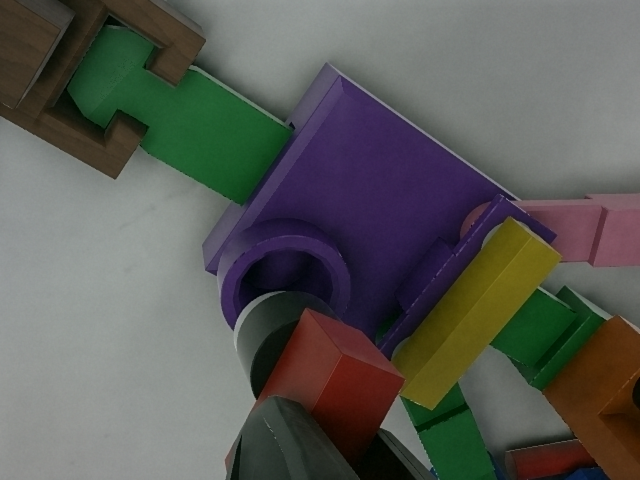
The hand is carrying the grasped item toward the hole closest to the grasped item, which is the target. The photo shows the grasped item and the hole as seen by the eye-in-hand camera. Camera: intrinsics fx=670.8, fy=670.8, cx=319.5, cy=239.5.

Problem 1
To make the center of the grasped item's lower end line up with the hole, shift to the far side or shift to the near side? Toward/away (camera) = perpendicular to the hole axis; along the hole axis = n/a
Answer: Near side
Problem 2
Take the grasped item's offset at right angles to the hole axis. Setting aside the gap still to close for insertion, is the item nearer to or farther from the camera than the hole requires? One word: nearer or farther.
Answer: farther
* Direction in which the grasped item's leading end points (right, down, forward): [-0.29, -0.25, 0.92]
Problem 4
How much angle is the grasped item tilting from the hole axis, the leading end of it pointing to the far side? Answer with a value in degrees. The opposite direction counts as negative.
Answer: 9
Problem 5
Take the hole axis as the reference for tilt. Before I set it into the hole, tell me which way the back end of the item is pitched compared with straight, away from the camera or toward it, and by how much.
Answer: Toward the camera by 9°
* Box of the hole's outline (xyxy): [235, 249, 337, 338]
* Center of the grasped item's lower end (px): (275, 329)
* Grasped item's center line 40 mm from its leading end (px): (325, 411)
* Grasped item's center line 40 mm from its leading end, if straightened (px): (307, 446)
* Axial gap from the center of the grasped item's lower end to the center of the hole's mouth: 12.1 mm
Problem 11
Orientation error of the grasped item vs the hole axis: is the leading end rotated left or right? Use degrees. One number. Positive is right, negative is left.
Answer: -7
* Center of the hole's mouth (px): (287, 295)
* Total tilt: 12 deg
